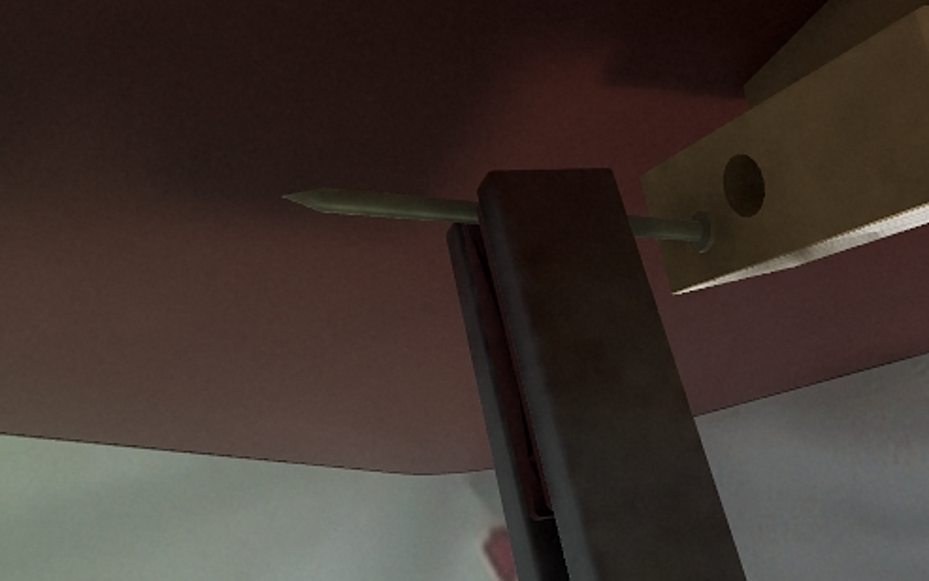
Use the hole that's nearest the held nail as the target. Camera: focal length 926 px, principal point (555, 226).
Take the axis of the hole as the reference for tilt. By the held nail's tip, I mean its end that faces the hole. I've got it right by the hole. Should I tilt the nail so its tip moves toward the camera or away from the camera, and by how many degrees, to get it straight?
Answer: Tip away from the camera, 2°
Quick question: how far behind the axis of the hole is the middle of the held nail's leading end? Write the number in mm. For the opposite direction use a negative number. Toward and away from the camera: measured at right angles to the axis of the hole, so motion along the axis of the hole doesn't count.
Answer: 6.1
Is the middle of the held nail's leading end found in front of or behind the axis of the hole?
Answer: Behind
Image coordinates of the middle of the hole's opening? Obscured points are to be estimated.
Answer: (743, 185)
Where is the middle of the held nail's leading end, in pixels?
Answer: (704, 231)
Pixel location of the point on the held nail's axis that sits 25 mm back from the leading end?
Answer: (547, 218)
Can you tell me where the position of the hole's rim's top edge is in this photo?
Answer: (737, 154)
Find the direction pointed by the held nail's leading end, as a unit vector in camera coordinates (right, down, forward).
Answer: [0.91, 0.07, 0.40]
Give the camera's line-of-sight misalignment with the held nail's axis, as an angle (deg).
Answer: 57°
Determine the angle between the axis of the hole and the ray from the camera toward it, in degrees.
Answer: 51°
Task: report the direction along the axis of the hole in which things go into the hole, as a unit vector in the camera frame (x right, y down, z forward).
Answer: [0.88, -0.16, 0.46]
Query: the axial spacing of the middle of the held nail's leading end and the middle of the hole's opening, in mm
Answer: 3.7 mm
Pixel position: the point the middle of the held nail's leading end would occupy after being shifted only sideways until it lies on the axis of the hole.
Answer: (722, 189)
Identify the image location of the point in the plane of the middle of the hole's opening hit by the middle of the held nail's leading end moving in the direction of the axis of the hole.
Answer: (724, 227)
